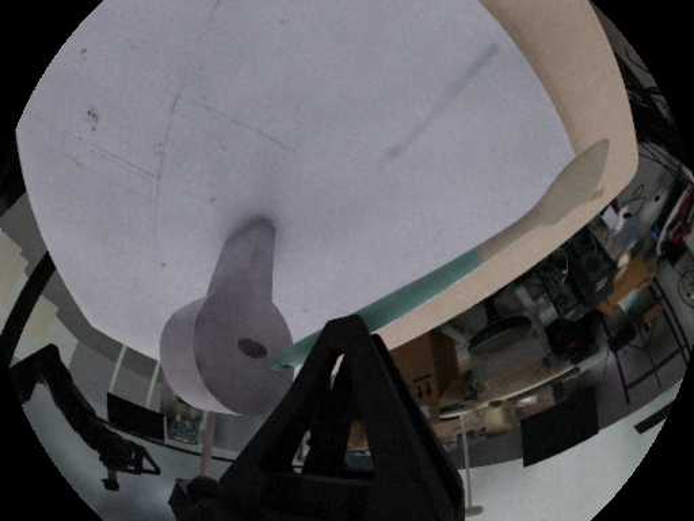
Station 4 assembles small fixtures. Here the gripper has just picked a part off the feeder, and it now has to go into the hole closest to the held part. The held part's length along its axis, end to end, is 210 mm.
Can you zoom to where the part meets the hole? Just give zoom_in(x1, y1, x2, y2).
zoom_in(200, 310, 340, 450)
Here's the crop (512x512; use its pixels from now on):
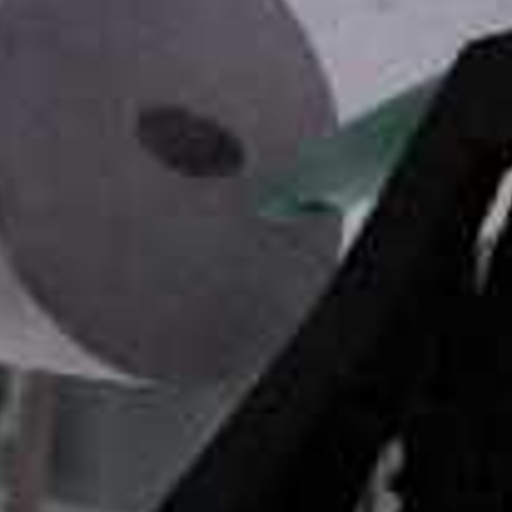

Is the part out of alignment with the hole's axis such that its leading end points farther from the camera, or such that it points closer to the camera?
closer

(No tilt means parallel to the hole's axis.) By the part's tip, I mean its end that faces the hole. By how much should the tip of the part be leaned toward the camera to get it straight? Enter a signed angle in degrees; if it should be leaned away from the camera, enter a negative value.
-6.6°

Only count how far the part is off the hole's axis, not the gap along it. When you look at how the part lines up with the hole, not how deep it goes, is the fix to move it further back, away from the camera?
No

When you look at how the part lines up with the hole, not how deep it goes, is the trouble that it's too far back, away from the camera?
Yes
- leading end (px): [259, 208]
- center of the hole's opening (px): [192, 143]
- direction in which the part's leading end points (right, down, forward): [-0.85, 0.50, 0.18]
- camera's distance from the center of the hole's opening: 13.0 cm
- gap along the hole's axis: 7 mm
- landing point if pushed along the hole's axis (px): [224, 212]
